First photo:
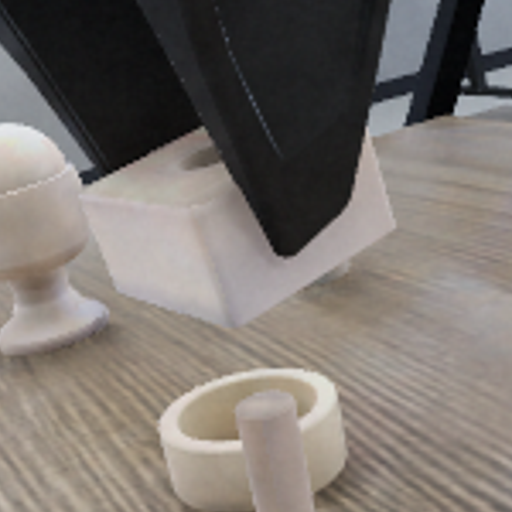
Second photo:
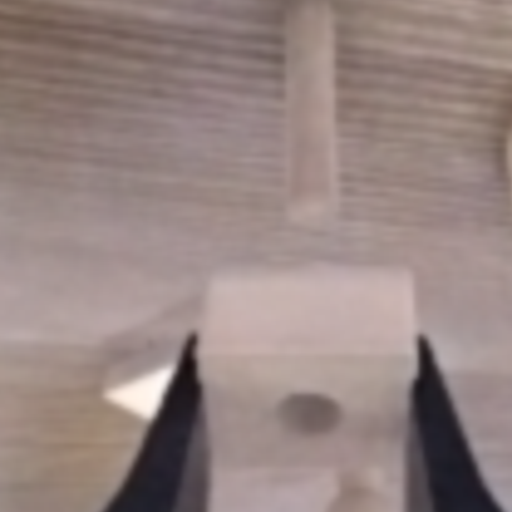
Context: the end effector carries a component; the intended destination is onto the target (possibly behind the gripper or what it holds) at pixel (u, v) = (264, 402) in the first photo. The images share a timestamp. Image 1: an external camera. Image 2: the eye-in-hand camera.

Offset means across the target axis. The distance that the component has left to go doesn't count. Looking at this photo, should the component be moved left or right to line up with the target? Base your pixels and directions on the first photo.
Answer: It should be moved left.
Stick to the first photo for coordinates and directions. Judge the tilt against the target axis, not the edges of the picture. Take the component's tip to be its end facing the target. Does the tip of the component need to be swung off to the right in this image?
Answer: No.
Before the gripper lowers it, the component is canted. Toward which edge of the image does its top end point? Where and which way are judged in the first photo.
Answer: Left
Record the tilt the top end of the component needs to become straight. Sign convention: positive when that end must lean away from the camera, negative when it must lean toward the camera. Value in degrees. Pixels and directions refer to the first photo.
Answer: 5°
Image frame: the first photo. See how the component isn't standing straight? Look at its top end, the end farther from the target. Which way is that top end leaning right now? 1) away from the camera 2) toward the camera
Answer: 2
